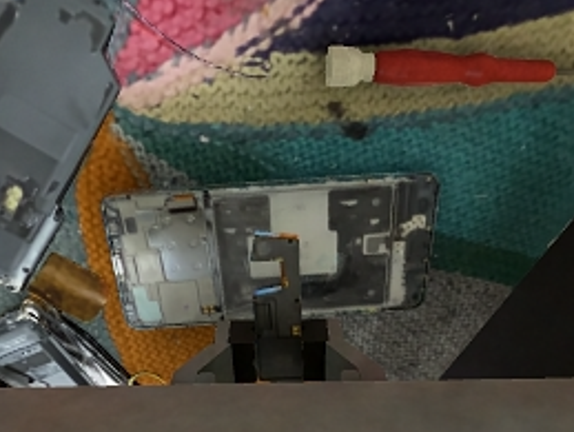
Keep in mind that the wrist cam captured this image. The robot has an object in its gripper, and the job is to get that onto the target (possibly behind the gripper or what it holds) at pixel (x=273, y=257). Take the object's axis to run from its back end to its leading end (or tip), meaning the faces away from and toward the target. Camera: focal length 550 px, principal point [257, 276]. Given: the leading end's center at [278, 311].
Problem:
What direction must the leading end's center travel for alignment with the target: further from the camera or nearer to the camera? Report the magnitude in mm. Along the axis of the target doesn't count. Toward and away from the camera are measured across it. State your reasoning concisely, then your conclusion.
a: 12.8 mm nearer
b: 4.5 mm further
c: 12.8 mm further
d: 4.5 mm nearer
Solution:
Leading end at [278, 311], target at [273, 257]
Gap along the axis ≈ 63.0 mm
Pushed straight on, it lands at [269, 234]
Its miss has a component of 23.9 px nearer to the camera
Scale that way ≈ 1.86 px/mm
Offset = 23.9 / 1.86 = 12.8 mm
=> c

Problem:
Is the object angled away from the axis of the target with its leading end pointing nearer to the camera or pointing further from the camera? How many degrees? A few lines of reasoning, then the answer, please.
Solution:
If it were straight, the object would be seen about 35° from end-on
It's seen about 35° from end-on
Its back end leans 35 - 35 = 0°
=> 0°

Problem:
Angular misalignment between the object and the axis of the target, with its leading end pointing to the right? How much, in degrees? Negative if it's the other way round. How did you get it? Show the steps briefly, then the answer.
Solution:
Leading end at [278, 311]
10 mm back along its center line: [278, 327]
If it were straight, that would be at [280, 327]
The difference has a component of 1.6 px to the left
At about 2.82 px/mm, that's 1.6 / 2.82 = 0.6 mm
Its back end leans asin(0.6 / 10) = 3° that way, so its leading end points to the right
=> 3
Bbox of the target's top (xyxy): [96, 172, 443, 331]
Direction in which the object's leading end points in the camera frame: [0.03, -0.52, 0.86]
